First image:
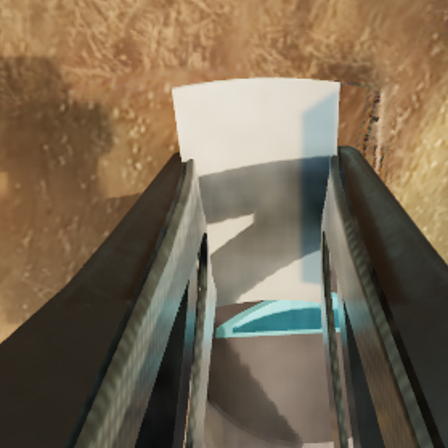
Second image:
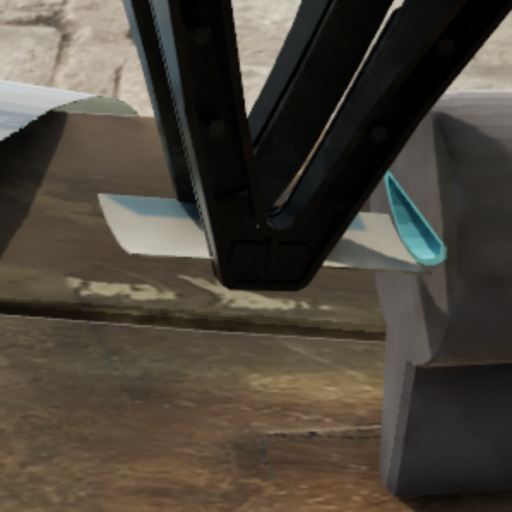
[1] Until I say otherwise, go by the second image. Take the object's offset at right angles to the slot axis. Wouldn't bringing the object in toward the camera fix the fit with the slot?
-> No
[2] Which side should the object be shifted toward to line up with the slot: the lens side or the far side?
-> the far side
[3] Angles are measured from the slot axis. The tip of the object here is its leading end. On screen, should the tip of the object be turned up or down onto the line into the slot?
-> up
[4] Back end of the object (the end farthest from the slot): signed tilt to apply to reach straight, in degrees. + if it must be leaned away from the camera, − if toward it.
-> 3°
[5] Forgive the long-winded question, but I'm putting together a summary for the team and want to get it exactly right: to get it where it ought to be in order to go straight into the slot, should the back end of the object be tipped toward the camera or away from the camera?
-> Away
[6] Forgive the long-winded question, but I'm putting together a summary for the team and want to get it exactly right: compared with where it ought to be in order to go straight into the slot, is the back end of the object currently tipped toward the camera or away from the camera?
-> Toward
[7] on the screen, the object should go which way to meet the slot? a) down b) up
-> b
